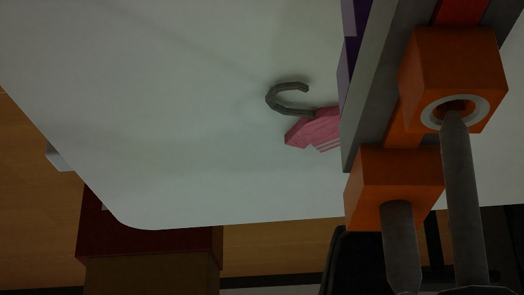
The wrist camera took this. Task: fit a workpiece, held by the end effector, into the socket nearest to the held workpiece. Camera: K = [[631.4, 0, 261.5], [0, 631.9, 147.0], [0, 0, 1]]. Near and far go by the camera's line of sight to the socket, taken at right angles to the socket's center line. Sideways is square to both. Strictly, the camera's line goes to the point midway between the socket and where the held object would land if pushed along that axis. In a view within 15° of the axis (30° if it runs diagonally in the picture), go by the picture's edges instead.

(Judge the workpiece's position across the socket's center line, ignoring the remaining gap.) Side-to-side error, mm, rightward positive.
-0.6 mm
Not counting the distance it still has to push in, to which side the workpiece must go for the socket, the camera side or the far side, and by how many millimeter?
To the far side, 5.4 mm.
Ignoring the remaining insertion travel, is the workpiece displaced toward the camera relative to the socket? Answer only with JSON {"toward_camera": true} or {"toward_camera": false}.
{"toward_camera": true}
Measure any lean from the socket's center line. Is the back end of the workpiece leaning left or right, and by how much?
Left, 3°
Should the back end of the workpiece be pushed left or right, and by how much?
Right, 3°
